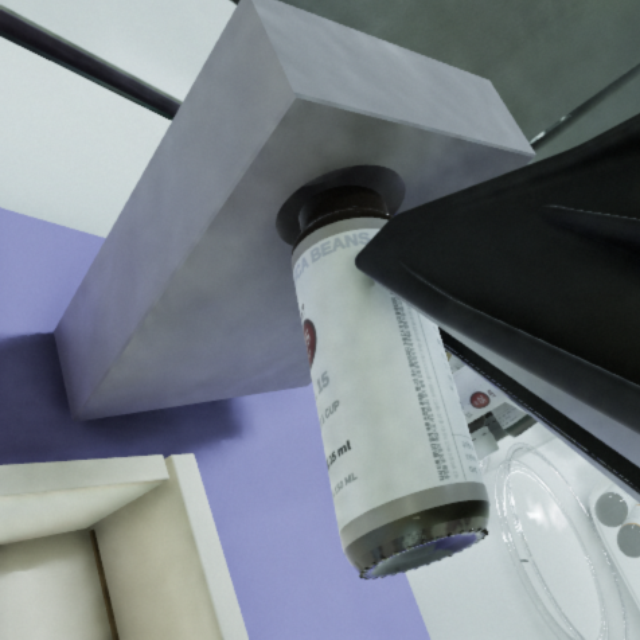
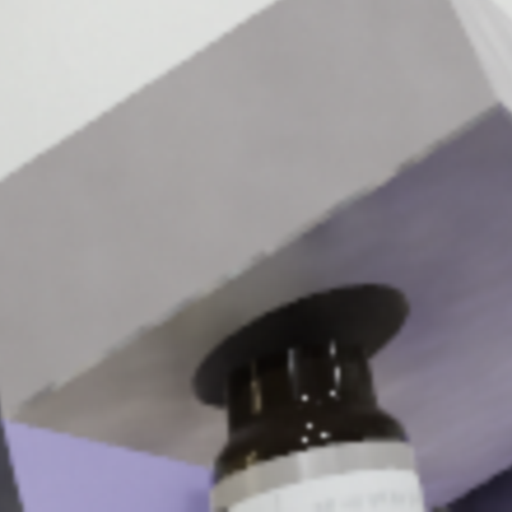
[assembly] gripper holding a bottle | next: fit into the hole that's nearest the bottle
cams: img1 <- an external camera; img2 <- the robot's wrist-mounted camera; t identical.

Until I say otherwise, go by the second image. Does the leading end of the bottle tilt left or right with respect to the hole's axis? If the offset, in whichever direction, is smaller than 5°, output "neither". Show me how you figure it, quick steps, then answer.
Leading end at (295, 369)
10 mm back along its center line: (310, 464)
If it were straight, that would be at (322, 457)
The difference has a component of 13.3 px left
At about 8.68 px/mm, that's 13.3 / 8.68 = 1.5 mm
Its tail end leans asin(1.5 / 10) = 9° that way, so its leading end points right
Answer: right

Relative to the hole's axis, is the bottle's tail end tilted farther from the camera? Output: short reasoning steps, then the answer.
If it were straight, the bottle would be seen about 71° from end-on
It's seen about 76° from end-on
Its tail end leans 76 - 71 = 5° farther from the camera, so its leading end points closer to the camera
Answer: yes
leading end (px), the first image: (343, 214)
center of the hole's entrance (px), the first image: (343, 209)
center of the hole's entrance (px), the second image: (303, 348)
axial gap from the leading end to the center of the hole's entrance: 2.1 mm
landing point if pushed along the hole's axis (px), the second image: (290, 352)
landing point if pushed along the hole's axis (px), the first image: (340, 206)
